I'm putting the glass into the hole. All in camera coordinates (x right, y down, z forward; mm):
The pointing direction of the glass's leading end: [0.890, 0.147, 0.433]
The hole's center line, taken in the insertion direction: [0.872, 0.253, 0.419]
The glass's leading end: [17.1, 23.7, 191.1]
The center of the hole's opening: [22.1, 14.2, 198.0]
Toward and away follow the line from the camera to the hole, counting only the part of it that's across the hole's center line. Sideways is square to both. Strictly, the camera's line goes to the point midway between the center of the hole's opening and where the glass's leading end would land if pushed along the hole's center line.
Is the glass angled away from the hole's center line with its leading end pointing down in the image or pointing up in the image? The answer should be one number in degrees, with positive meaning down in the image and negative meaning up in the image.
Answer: -6.2
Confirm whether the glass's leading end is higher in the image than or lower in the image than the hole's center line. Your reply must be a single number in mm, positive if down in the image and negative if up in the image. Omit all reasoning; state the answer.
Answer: 10.9
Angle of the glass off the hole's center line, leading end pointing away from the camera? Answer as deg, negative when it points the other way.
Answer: 0.5
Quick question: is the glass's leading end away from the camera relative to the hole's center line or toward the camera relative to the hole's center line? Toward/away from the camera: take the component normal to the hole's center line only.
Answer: toward
